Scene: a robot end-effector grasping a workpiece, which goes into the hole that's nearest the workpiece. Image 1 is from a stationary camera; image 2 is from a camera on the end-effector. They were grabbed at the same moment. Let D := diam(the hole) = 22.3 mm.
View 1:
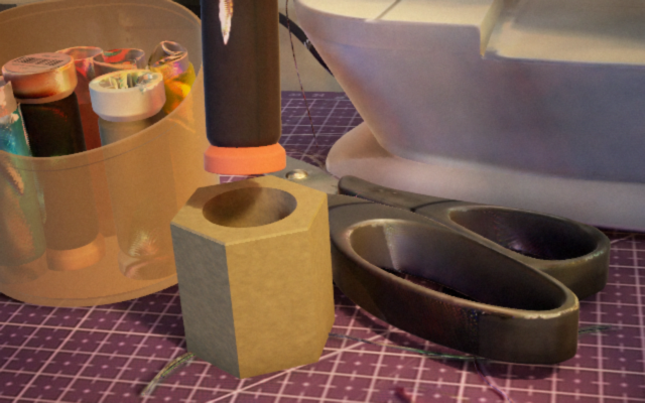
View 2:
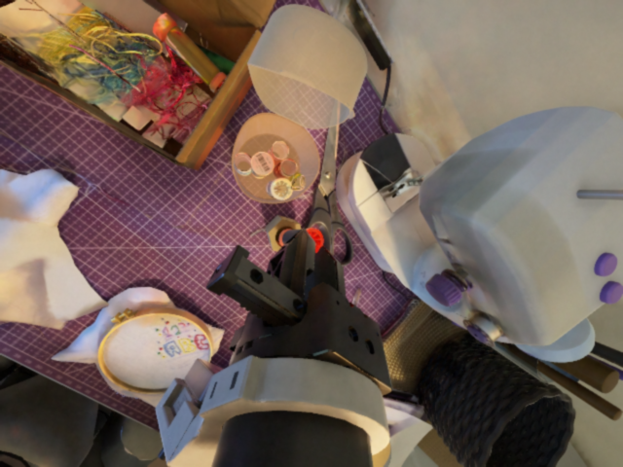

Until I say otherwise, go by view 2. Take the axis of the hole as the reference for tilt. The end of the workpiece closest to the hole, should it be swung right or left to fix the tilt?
It should be swung right.

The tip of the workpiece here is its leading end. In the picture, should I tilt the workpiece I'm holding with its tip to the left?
No

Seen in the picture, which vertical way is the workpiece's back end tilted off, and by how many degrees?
Up, 10°

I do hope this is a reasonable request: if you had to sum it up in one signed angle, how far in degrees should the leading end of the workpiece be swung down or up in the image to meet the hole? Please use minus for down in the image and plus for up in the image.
+10°
